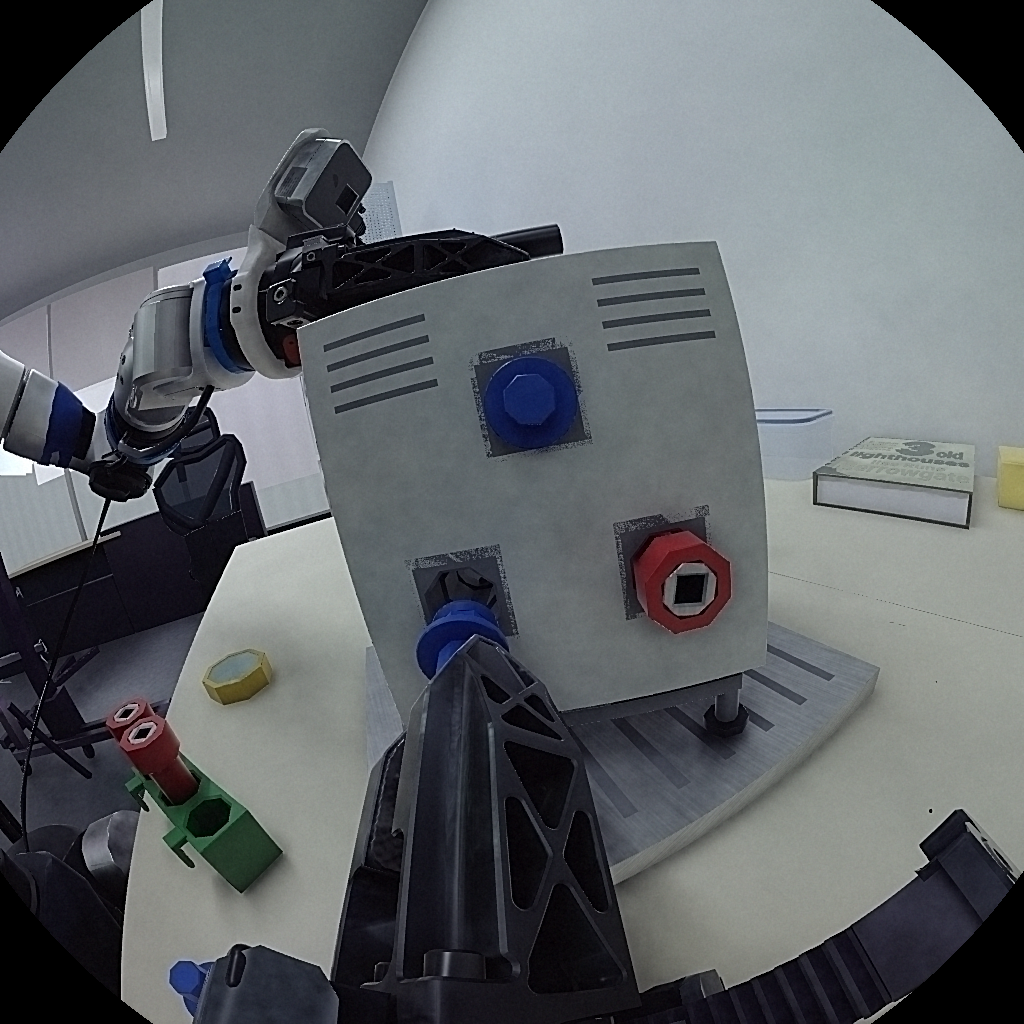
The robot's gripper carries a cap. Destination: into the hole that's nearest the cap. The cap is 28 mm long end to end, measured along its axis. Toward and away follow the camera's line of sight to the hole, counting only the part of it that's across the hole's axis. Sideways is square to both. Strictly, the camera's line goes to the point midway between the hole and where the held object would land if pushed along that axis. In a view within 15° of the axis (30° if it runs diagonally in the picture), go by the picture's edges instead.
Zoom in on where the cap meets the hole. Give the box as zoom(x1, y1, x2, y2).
zoom(410, 550, 560, 700)
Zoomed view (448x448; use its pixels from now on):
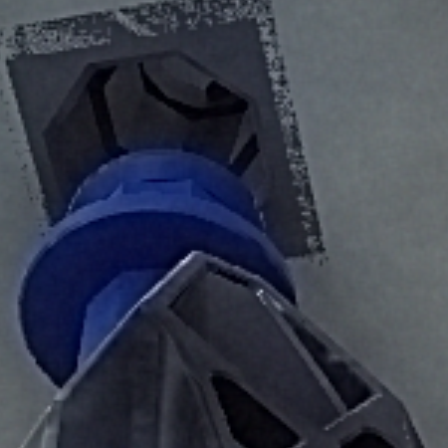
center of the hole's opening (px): (159, 157)
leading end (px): (166, 223)
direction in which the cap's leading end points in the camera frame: [-0.05, -0.31, 0.95]
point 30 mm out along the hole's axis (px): (89, 320)
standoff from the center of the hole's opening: 3.6 mm
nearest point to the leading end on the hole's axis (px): (152, 173)
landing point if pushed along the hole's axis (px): (172, 206)

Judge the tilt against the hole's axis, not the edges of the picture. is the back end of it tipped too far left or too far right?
right

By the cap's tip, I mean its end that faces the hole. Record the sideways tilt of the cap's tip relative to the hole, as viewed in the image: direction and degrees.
Left, 8°

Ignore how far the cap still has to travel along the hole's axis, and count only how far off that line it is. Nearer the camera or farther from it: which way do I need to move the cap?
Nearer the camera.

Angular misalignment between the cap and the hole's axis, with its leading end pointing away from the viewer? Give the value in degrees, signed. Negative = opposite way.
-4
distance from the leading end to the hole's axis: 5.1 mm
